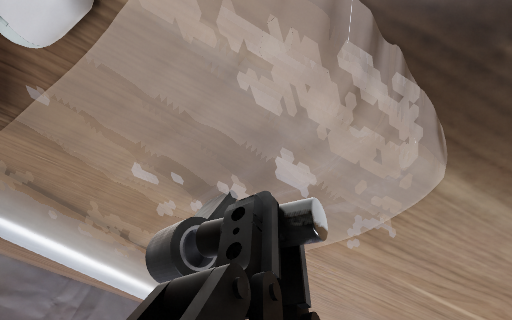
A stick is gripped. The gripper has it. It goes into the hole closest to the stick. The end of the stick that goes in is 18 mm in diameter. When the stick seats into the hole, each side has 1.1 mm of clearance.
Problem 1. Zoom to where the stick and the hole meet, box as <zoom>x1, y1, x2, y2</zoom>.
<zoom>160, 130, 350, 320</zoom>
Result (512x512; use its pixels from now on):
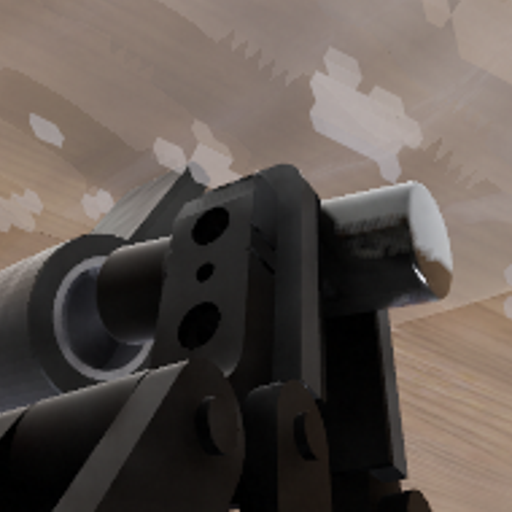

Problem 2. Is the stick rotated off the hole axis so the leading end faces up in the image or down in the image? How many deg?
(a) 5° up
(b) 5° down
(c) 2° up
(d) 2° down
a

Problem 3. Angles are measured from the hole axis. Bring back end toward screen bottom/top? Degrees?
Toward screen top, 5°

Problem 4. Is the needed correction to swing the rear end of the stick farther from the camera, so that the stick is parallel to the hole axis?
No

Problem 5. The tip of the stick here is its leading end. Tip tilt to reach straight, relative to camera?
14° away from the camera.

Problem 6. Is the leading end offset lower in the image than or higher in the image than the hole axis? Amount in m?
Higher, 0.003 m

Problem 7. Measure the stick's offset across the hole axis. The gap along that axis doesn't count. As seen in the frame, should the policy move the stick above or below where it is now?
Below

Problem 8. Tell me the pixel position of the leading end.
[126, 295]

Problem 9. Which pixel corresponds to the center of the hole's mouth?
[107, 316]

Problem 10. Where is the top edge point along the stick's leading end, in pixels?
[118, 248]

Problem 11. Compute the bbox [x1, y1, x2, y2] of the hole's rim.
[61, 264, 149, 371]

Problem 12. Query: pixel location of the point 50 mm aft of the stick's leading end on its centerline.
[363, 251]

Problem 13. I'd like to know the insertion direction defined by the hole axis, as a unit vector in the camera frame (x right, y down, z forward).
[-0.68, 0.37, 0.64]

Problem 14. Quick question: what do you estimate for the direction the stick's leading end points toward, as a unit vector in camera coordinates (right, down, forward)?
[-0.84, 0.28, 0.46]

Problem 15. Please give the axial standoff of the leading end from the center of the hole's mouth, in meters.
0.008 m

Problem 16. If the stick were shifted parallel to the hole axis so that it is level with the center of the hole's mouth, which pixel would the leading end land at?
[102, 303]
